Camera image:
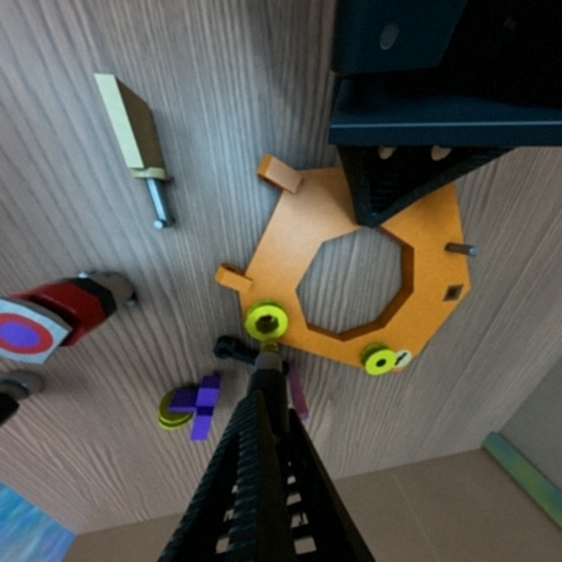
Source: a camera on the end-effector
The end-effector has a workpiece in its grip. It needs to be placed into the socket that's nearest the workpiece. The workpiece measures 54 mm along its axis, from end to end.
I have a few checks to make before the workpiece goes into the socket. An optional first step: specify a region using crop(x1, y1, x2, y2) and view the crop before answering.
crop(210, 260, 360, 410)
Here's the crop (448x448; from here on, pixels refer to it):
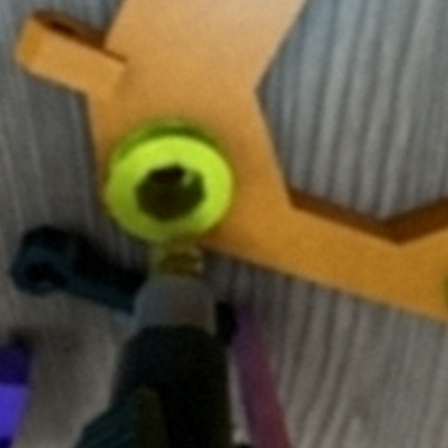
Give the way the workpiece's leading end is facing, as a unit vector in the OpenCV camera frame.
[-0.03, -0.46, 0.89]
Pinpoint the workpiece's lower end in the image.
x=177, y=242
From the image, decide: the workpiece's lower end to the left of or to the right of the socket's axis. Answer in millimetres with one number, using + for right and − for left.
0
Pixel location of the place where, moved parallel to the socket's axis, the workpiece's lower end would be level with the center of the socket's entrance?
x=172, y=193
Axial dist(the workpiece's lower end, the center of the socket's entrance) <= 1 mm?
No
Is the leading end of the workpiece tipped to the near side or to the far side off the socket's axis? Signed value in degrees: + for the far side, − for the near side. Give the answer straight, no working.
-5
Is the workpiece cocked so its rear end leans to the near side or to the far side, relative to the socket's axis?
Far side
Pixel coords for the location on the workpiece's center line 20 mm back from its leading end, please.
x=174, y=320
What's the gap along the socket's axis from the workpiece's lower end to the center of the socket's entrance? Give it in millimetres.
19 mm
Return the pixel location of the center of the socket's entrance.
x=170, y=193
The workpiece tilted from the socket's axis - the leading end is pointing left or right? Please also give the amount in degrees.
Right, 6°
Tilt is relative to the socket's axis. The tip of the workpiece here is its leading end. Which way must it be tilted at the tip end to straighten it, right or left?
left
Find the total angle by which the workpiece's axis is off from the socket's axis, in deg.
8°
